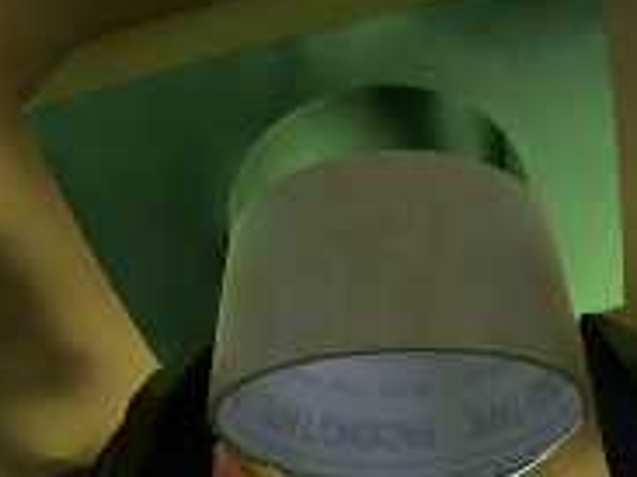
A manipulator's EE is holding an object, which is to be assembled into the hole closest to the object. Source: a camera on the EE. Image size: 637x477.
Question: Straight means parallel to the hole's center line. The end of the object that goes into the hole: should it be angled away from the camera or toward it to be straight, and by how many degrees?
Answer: Away from the camera, 15°
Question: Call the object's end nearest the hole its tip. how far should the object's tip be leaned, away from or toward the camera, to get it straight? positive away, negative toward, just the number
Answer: +15°
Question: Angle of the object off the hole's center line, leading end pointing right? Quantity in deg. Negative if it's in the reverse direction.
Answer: +5
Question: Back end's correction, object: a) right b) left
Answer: a
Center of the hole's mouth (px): [381, 224]
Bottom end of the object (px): [393, 262]
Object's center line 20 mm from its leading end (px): [396, 332]
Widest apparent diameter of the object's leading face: 324 px
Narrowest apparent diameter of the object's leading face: 191 px
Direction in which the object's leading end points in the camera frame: [-0.05, -0.64, 0.76]
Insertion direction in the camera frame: [-0.12, -0.41, 0.90]
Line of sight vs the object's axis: 55 degrees
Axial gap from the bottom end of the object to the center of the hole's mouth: 17.5 mm
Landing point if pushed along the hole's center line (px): [386, 221]
